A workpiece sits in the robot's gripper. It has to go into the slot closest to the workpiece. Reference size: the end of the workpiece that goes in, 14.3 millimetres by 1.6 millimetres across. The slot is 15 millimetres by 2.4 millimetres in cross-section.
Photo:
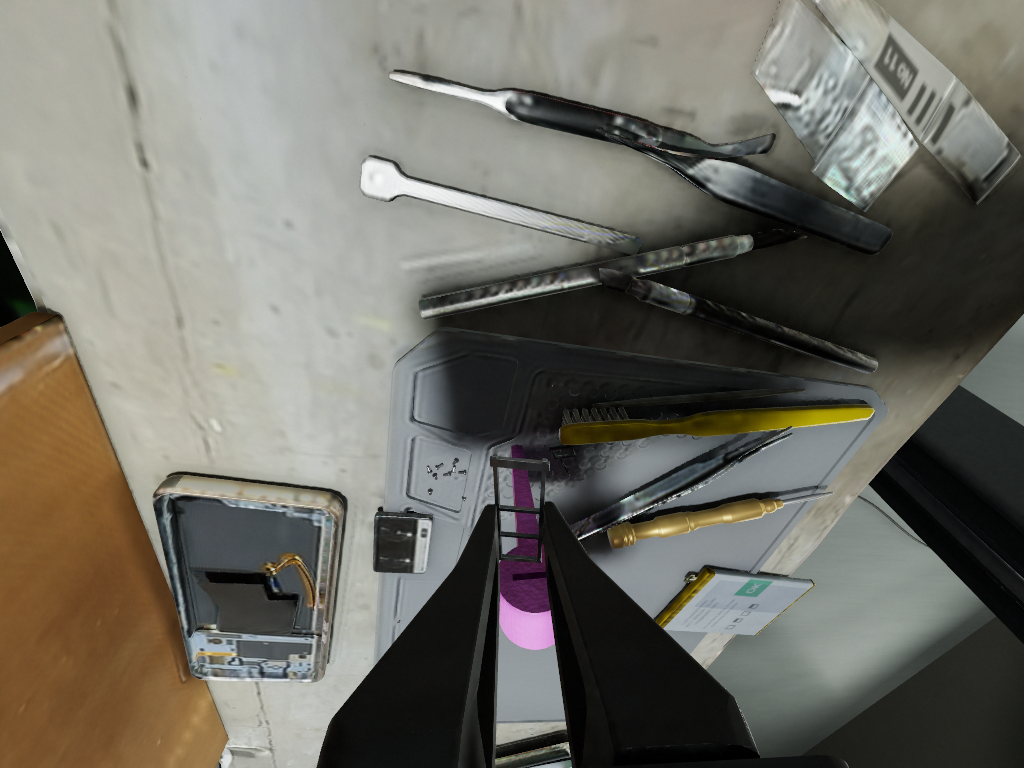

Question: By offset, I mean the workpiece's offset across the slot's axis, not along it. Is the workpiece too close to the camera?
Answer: Yes.
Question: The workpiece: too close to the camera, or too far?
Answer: Too close
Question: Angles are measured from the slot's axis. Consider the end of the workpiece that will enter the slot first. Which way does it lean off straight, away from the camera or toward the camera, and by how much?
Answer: Toward the camera, 5°
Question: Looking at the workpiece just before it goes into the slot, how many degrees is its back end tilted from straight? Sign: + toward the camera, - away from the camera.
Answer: -5°
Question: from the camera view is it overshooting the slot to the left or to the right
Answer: to the left
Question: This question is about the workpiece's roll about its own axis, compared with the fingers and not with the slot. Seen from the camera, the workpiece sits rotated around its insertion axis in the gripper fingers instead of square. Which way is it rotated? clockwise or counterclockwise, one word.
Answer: clockwise
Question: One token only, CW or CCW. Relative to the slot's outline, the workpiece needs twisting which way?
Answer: CCW
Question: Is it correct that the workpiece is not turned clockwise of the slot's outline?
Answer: No
